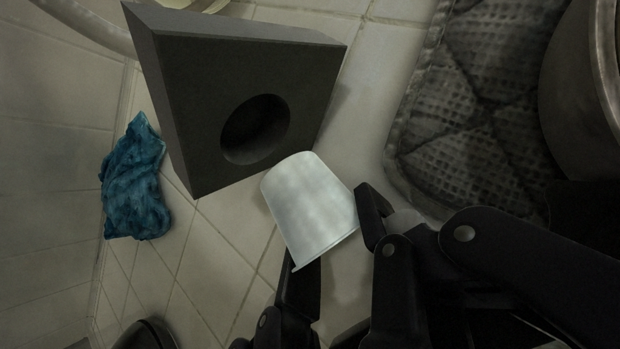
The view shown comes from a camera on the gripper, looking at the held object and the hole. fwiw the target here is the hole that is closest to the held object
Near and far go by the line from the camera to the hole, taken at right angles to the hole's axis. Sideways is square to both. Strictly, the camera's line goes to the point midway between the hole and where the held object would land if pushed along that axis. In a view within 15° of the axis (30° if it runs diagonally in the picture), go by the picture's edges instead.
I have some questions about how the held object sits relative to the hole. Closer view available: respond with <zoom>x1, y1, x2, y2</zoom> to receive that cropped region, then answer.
<zoom>130, 20, 410, 300</zoom>
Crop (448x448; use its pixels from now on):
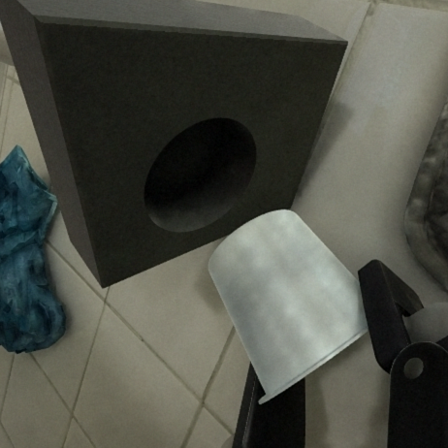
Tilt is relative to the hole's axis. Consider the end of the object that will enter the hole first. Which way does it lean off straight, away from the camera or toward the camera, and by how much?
Toward the camera, 5°
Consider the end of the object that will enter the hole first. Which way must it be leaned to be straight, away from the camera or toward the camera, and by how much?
Away from the camera, 5°
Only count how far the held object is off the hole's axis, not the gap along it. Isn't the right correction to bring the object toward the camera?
Yes
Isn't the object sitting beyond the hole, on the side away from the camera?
Yes
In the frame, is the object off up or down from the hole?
down
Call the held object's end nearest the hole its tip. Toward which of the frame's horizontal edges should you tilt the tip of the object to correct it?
Toward the bottom edge
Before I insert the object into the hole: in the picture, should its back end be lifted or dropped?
Lifted
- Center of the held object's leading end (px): (253, 242)
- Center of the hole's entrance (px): (206, 180)
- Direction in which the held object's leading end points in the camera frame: [-0.55, -0.78, 0.30]
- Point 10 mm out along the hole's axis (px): (225, 198)
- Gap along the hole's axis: 17.4 mm
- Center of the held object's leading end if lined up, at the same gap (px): (241, 213)
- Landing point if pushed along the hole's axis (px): (223, 213)
